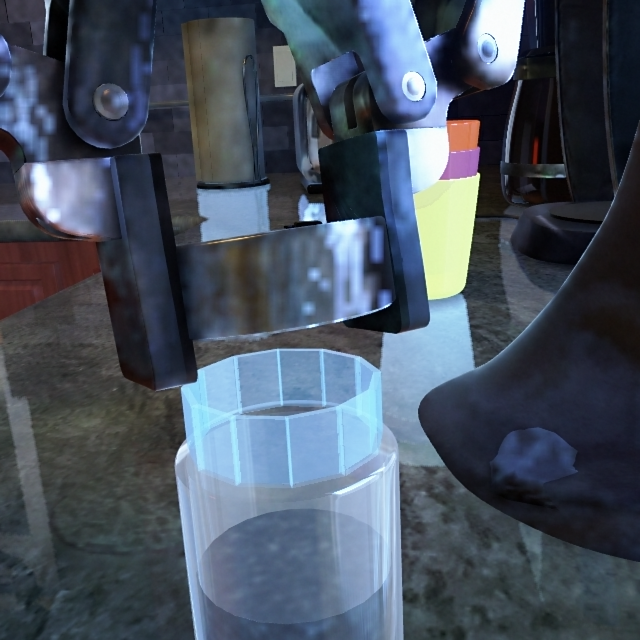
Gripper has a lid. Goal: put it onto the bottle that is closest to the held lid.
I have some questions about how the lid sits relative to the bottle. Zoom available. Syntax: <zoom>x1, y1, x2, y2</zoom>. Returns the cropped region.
<zoom>150, 190, 490, 530</zoom>
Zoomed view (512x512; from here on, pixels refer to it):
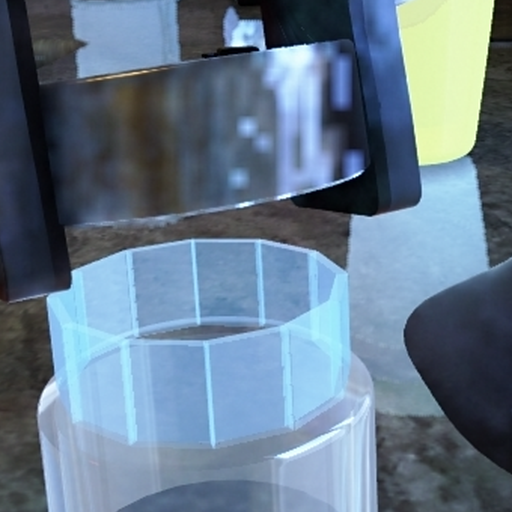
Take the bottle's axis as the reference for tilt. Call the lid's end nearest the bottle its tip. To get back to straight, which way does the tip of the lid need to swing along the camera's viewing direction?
Away from the camera
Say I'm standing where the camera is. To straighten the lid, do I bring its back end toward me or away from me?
Toward
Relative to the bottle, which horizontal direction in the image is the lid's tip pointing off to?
Right
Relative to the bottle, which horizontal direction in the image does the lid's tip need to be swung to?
Left
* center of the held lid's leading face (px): (193,192)
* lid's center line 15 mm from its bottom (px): (174,68)
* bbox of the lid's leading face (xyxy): [14, 161, 371, 229]
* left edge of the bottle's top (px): (48,296)
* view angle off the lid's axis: 84 deg
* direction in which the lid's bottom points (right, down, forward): [0.15, 0.98, 0.12]
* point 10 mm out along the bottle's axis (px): (193,207)
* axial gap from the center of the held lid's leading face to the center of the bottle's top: 11.9 mm
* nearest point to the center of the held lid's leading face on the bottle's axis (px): (191,192)
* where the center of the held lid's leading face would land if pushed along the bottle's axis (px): (200,285)
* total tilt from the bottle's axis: 10 deg
